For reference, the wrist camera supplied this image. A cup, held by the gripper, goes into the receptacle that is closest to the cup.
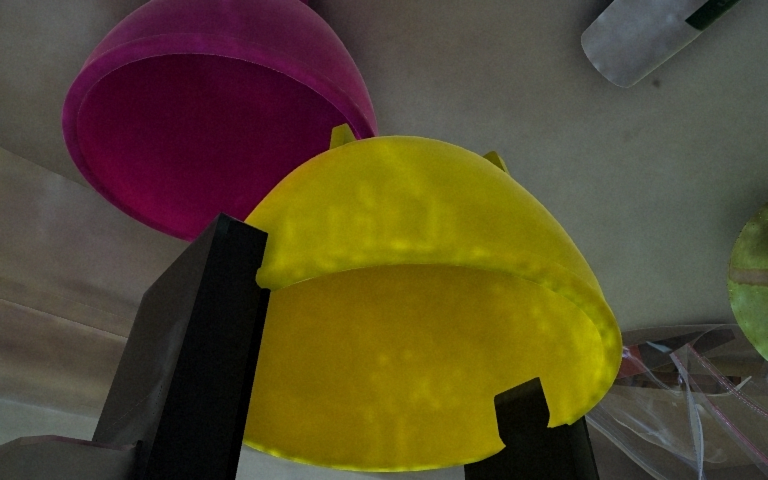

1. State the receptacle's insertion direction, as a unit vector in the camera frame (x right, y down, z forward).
[0.00, -0.83, 0.56]
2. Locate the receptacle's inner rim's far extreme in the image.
(236, 247)
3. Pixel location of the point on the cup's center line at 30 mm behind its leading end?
(400, 364)
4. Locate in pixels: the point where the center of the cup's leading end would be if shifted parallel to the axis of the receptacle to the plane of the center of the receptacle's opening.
(391, 168)
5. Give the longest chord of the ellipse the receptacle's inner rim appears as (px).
300 px
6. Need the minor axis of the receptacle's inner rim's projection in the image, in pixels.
185 px
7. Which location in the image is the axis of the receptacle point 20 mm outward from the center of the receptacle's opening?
(211, 259)
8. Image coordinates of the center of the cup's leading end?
(392, 217)
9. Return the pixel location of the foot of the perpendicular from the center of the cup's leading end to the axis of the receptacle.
(219, 221)
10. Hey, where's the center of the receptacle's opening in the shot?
(229, 171)
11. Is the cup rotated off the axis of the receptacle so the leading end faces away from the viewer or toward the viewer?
Away
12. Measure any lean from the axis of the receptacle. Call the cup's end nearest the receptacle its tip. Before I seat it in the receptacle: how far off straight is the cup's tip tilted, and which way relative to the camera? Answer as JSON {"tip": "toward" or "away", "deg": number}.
{"tip": "away", "deg": 9}
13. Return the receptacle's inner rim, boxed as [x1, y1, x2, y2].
[75, 54, 369, 247]
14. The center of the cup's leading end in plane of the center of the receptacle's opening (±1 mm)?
No
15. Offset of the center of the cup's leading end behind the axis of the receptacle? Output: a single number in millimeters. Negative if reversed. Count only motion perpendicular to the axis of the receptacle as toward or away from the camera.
-6
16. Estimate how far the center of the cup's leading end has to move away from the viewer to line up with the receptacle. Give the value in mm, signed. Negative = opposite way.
6
